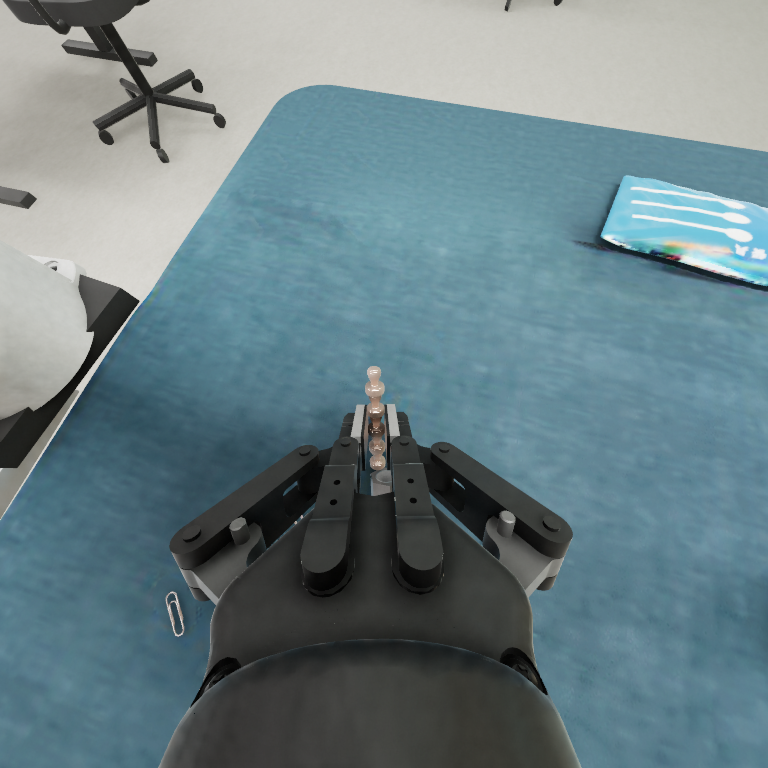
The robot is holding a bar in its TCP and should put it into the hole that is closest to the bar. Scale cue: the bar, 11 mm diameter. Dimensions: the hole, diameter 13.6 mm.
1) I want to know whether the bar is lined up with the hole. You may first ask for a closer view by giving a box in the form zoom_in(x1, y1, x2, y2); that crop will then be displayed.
zoom_in(330, 410, 430, 510)
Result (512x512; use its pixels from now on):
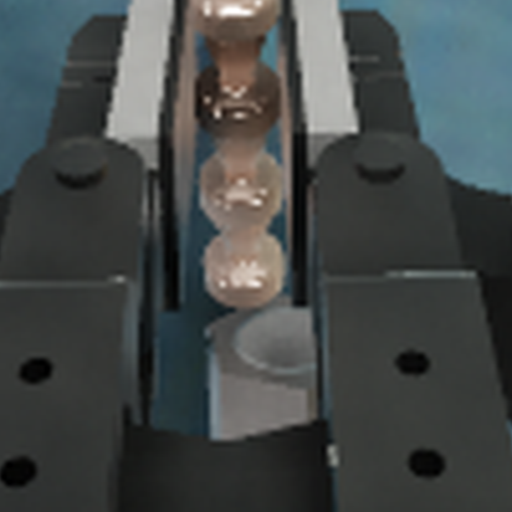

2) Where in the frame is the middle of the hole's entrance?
(289, 338)

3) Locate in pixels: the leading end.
(244, 278)

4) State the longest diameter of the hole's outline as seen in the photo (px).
100 px

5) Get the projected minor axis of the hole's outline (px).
57 px

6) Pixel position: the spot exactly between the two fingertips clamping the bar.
(235, 67)

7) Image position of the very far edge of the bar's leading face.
(244, 246)

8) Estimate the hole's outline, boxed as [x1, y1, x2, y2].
[239, 310, 338, 368]

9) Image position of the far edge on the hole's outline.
(287, 310)

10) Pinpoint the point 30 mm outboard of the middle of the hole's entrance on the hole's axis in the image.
(285, 136)

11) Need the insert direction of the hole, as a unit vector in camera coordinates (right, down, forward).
[0.02, 0.97, 0.24]

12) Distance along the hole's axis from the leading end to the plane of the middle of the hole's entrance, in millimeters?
6.4 mm

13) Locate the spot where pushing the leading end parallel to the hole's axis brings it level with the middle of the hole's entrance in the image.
(245, 319)

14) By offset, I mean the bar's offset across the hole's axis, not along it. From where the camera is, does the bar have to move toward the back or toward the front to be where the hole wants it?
front

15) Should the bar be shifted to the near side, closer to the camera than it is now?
Yes

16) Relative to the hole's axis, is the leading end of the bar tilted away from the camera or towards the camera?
away

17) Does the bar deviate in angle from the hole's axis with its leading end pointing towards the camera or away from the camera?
away

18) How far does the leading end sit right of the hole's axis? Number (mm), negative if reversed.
-5.9

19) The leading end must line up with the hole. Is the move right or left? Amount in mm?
right, 5.9 mm
